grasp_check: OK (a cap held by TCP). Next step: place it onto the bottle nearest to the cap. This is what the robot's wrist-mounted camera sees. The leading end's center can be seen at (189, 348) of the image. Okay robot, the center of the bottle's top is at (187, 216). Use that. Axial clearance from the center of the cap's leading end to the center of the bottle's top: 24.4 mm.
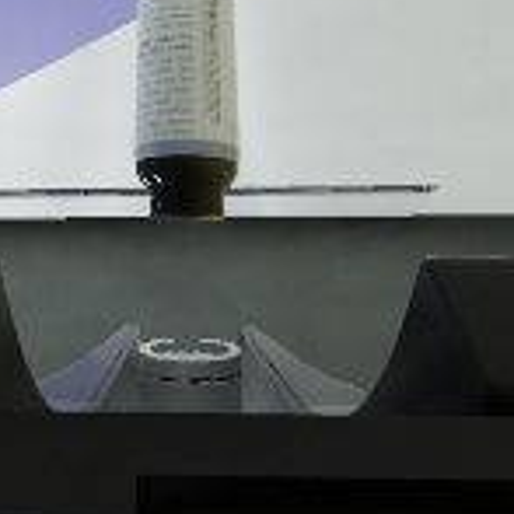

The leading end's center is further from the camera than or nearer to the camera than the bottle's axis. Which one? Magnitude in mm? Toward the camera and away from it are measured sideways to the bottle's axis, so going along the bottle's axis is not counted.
Can't tell exactly from this view: somewhere between 13 mm nearer and 13 mm further. A closer look or another angle would help.

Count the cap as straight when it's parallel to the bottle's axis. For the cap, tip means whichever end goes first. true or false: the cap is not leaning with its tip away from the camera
true

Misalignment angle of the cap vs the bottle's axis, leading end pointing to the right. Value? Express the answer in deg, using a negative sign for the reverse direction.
0

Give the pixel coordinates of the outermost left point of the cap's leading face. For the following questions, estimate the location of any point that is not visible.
(137, 347)

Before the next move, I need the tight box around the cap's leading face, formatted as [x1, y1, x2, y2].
[137, 337, 242, 360]

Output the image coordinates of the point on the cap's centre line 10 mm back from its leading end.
(190, 406)

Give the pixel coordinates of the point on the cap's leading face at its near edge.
(189, 360)

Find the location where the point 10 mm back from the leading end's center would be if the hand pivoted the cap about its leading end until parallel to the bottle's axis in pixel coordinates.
(190, 408)

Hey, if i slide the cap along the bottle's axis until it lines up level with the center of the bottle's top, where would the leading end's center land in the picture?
(189, 218)

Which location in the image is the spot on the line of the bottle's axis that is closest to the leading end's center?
(187, 349)

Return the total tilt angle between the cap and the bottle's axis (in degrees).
9
